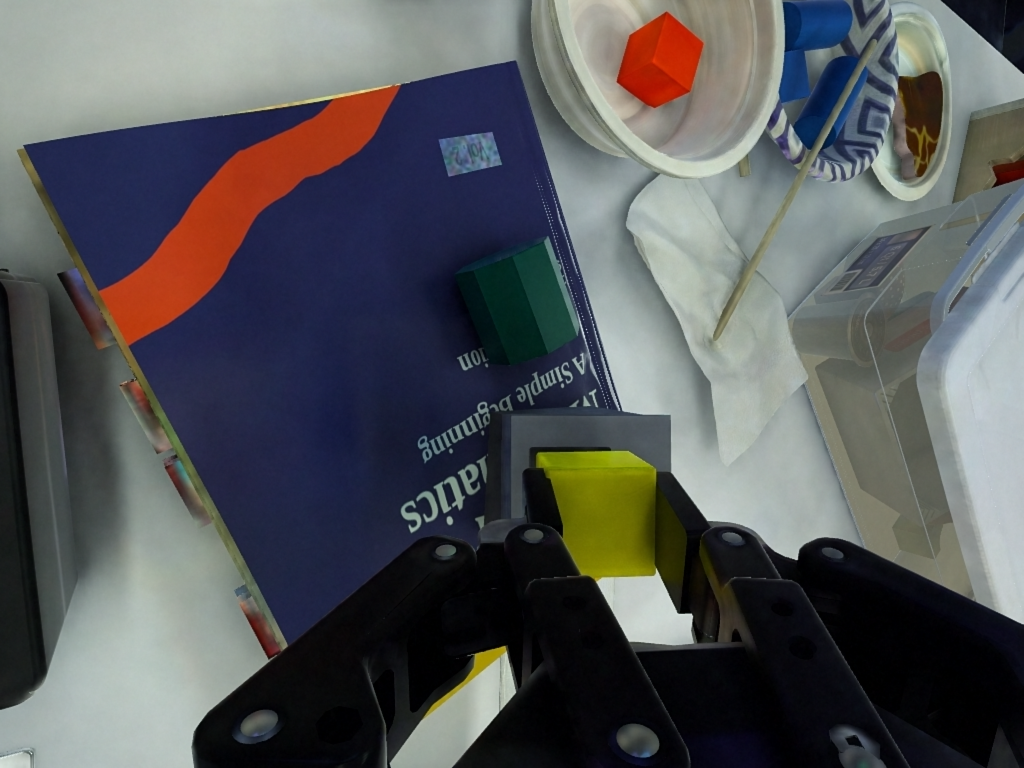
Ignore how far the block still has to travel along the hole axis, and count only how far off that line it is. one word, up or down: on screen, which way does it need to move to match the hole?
down
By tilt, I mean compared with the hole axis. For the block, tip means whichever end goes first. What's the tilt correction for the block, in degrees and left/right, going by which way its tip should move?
4° left
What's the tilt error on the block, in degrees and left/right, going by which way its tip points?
4° right
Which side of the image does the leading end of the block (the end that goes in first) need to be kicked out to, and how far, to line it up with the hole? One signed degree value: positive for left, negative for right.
4°
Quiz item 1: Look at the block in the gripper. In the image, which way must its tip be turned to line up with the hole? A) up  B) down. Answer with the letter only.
B
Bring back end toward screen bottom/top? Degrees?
Toward screen top, 5°
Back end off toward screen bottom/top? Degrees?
Toward screen bottom, 5°
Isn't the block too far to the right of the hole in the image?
No
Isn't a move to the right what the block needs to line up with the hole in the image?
Yes
